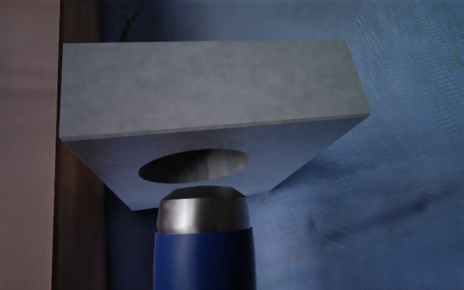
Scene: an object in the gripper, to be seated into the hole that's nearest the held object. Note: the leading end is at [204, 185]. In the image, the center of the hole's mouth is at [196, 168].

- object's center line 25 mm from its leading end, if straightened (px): [216, 281]
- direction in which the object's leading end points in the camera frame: [-0.04, -0.98, 0.21]
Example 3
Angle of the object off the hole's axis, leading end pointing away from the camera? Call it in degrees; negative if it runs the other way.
-8
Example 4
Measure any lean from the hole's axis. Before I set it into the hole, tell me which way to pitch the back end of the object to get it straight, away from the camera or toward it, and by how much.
Toward the camera by 8°
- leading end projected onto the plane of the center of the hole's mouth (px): [201, 169]
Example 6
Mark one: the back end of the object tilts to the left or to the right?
left
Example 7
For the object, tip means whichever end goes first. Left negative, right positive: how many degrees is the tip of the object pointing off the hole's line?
6°
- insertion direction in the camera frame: [-0.16, -0.93, 0.34]
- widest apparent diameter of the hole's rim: 114 px
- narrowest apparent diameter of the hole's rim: 32 px
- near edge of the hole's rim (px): [193, 150]
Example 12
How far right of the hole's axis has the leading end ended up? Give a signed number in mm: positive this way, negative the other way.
1.5
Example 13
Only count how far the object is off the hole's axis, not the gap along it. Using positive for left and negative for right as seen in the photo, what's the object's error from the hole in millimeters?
-1.5 mm
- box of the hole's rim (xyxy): [137, 148, 251, 183]
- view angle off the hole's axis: 74°
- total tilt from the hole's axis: 10°
